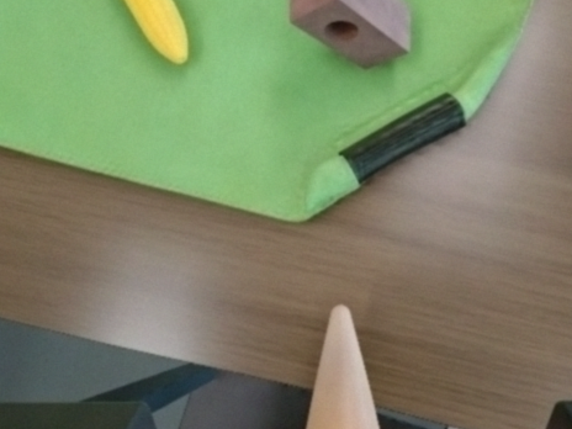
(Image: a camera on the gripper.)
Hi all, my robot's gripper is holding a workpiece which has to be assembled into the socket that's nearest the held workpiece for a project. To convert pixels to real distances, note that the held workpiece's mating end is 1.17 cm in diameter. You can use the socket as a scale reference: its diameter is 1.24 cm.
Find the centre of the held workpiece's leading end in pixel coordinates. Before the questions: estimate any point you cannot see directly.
(340, 305)

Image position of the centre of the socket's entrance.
(340, 31)

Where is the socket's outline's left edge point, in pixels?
(323, 31)

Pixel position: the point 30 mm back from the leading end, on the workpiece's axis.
(341, 399)

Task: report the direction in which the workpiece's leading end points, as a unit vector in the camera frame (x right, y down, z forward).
[0.00, -0.95, 0.31]

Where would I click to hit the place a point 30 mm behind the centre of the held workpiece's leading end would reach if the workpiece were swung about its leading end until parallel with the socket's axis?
(339, 397)

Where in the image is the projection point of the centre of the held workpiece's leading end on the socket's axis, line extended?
(338, 305)

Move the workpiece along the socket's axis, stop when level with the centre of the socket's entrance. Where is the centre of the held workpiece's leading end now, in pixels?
(342, 30)

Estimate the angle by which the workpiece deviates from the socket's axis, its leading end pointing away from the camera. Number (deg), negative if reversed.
13.2

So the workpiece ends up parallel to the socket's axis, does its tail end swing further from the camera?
Yes

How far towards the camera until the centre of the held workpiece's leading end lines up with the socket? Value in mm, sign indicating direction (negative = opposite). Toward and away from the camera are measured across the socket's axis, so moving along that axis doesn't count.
-0.6

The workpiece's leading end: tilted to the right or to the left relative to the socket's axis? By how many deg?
Left, 1.2 deg

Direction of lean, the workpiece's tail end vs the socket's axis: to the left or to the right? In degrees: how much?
Right, 1.2 deg

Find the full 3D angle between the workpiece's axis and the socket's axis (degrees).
13.2 deg

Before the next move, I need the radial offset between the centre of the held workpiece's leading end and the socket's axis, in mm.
0.9 mm
